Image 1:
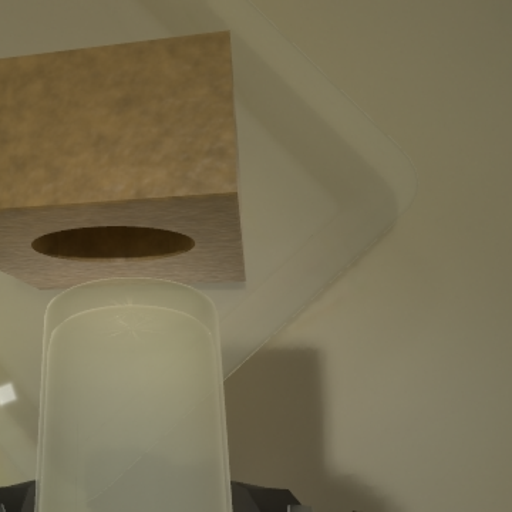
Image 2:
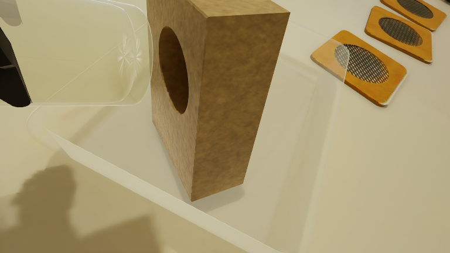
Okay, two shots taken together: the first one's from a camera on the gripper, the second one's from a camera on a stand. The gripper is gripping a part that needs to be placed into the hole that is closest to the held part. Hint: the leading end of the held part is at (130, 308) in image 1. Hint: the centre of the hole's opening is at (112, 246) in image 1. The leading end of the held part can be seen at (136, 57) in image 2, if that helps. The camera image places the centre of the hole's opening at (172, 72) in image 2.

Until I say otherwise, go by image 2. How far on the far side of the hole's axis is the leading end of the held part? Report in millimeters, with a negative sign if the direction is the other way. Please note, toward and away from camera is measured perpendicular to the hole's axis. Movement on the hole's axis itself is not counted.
-20.1

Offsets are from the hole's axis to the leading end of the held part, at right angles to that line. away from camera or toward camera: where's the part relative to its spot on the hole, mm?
toward camera, 20.1 mm

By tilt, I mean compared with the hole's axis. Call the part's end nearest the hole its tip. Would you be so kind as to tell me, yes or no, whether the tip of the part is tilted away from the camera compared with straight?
Yes

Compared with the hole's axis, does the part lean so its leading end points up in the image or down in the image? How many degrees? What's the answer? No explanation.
down, 11°

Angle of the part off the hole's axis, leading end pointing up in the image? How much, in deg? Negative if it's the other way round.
-11
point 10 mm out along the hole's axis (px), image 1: (113, 270)
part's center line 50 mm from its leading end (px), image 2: (45, 49)
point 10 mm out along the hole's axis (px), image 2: (159, 73)
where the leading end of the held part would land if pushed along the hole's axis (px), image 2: (177, 53)
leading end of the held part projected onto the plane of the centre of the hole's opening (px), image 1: (129, 232)

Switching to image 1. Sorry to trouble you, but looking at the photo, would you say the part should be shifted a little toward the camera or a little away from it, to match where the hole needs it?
away

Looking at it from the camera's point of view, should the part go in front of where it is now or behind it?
behind

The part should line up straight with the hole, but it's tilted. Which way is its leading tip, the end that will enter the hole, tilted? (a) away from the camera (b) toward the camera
a

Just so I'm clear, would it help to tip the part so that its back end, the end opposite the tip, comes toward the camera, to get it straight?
No
